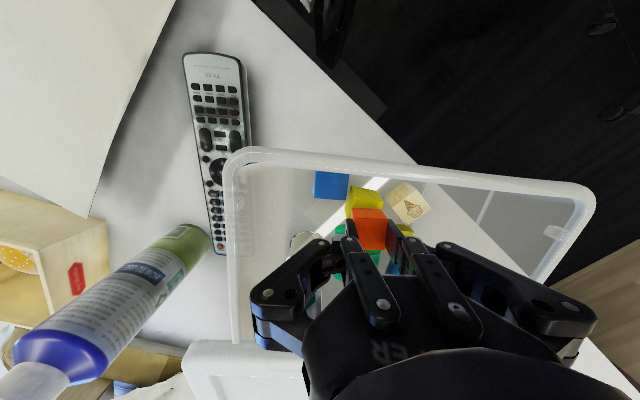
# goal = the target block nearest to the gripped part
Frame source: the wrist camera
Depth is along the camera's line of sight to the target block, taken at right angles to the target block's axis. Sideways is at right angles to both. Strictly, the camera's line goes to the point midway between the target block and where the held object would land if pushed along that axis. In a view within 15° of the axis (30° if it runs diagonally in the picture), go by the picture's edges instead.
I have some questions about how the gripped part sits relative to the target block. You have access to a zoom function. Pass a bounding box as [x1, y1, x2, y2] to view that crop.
[320, 150, 420, 250]
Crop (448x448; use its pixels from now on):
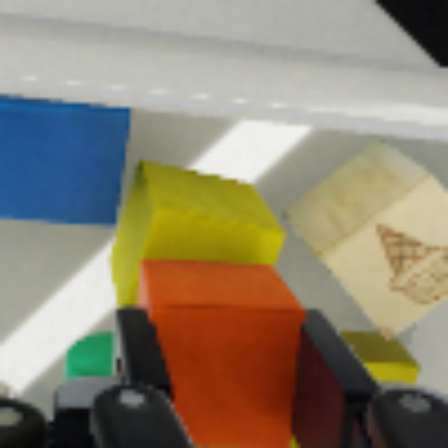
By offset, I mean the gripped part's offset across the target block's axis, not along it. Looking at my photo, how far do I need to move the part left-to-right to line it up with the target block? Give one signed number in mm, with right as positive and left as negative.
+4.9 mm
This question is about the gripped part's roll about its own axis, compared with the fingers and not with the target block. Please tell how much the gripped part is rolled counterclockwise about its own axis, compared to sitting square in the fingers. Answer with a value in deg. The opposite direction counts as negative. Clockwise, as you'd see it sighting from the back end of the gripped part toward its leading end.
-1.4
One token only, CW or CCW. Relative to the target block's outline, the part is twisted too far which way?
CCW
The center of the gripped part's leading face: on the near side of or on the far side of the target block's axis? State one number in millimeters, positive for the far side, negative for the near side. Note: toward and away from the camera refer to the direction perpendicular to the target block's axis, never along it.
5.9
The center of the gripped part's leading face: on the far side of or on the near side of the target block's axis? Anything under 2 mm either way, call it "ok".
far side
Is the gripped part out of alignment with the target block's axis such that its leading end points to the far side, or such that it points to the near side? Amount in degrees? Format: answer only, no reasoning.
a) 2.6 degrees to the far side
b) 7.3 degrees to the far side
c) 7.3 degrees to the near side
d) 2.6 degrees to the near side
b
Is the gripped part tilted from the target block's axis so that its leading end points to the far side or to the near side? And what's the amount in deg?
far side, 7.3 degrees
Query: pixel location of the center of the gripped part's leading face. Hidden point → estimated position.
[200, 323]
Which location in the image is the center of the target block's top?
[203, 278]
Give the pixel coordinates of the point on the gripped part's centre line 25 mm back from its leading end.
[223, 372]
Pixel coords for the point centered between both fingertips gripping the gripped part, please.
[213, 348]
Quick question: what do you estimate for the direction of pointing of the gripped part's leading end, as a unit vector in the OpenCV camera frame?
[0.05, -0.27, 0.96]
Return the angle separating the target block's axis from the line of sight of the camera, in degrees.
29.1 degrees
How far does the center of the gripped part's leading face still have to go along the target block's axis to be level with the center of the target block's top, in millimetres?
7.5 mm
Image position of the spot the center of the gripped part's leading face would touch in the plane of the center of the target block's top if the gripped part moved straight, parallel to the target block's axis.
[193, 307]
